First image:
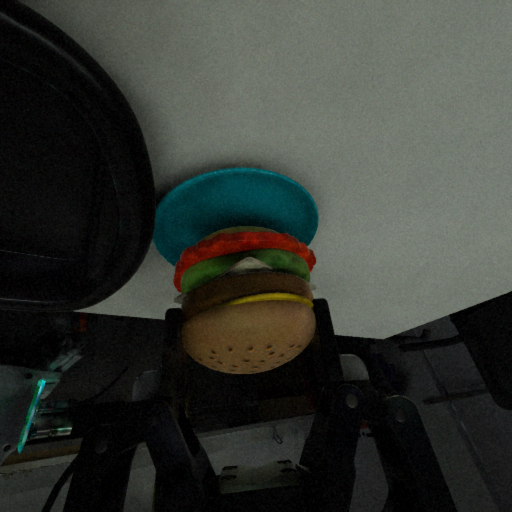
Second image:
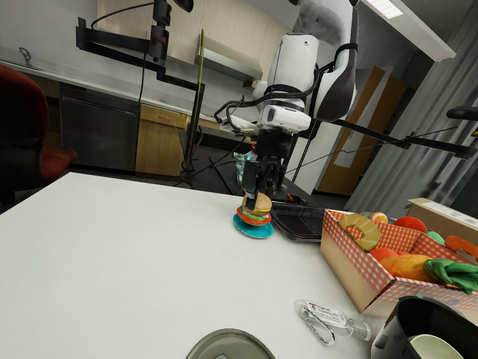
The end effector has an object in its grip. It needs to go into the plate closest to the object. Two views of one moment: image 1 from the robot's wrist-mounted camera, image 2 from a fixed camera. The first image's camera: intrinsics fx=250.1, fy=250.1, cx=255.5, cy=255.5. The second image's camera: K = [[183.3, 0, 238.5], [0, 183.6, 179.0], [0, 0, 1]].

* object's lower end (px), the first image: (238, 255)
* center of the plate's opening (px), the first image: (237, 238)
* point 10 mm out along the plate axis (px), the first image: (239, 251)
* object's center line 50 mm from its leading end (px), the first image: (248, 338)
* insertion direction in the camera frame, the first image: [-0.15, -0.81, 0.56]
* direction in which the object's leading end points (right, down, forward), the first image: [-0.13, -0.86, 0.50]
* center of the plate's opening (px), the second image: (253, 223)
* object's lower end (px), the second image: (252, 219)
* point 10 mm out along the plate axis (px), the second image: (254, 219)
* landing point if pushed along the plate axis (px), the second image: (251, 221)
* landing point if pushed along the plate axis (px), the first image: (237, 244)
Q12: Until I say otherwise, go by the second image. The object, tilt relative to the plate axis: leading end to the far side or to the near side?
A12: near side
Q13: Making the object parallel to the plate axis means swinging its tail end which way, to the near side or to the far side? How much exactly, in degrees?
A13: near side, 3 degrees
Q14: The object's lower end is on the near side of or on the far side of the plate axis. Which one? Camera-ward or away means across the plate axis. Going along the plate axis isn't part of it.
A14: far side
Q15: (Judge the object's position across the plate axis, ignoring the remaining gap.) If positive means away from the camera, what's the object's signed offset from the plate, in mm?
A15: +3.5 mm
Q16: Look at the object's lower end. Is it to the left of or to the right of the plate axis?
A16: left
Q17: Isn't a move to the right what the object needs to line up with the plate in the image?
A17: Yes
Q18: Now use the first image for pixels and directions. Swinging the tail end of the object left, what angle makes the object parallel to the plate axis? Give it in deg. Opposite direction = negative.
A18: -1
